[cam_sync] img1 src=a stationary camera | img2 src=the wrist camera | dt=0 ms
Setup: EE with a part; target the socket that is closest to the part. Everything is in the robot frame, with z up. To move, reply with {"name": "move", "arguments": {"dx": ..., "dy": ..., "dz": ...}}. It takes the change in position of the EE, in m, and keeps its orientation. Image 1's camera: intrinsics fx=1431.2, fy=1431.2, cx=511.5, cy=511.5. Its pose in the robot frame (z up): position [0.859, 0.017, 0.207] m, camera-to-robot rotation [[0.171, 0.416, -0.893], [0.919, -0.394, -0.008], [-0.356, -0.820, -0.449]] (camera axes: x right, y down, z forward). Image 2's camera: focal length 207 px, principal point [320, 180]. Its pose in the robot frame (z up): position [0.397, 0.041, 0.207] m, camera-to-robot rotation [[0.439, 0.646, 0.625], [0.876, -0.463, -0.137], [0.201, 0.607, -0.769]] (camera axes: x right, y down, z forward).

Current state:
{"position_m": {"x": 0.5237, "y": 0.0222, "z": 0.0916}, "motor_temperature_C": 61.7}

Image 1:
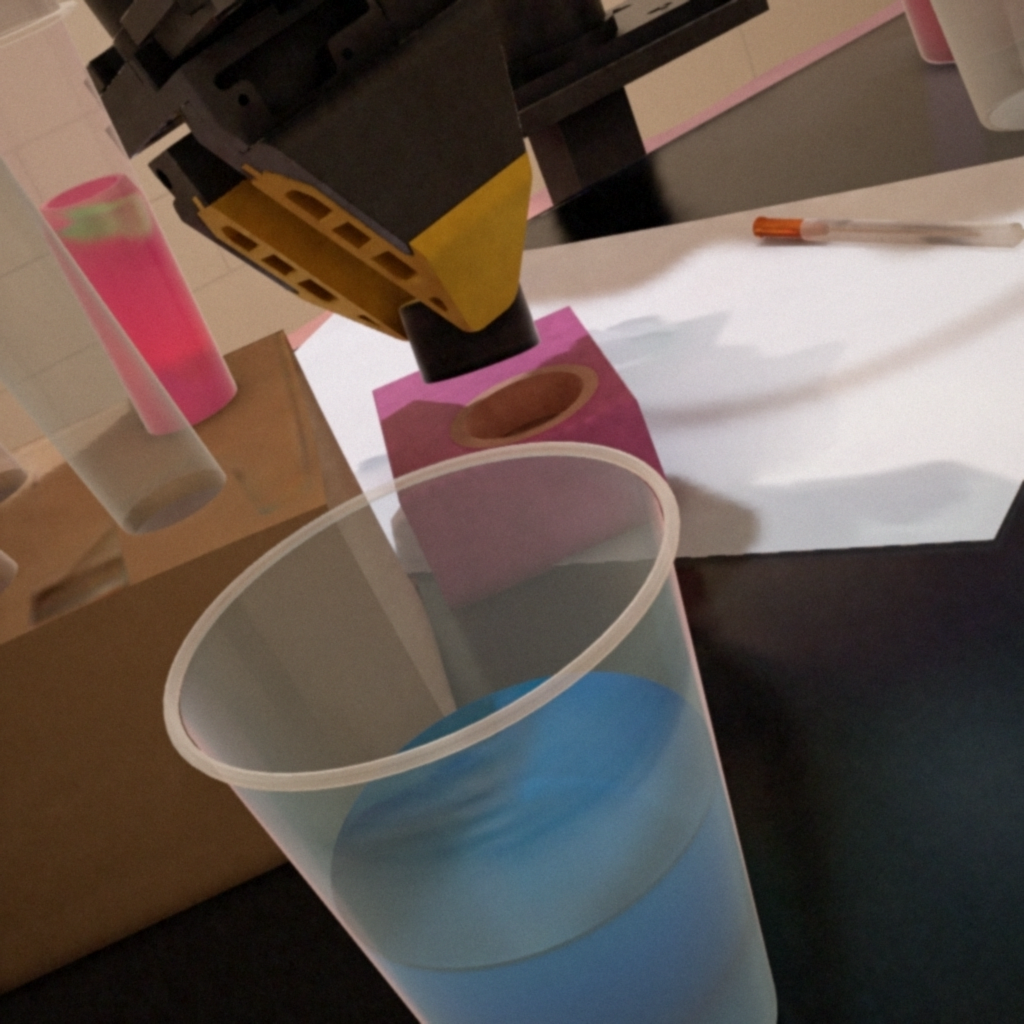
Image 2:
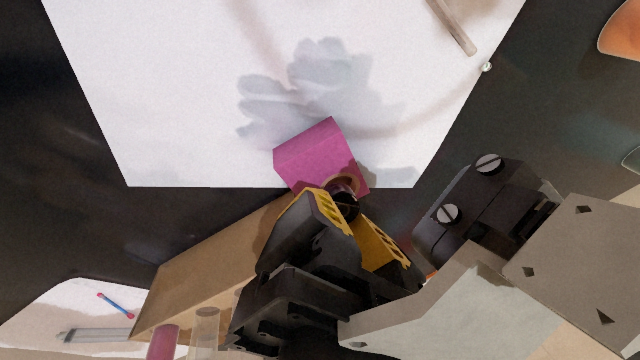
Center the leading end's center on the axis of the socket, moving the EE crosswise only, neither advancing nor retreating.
{"name": "move", "arguments": {"dx": 0.0046, "dy": 0.0052, "dz": 0.0000}}
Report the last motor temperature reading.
61.7 C
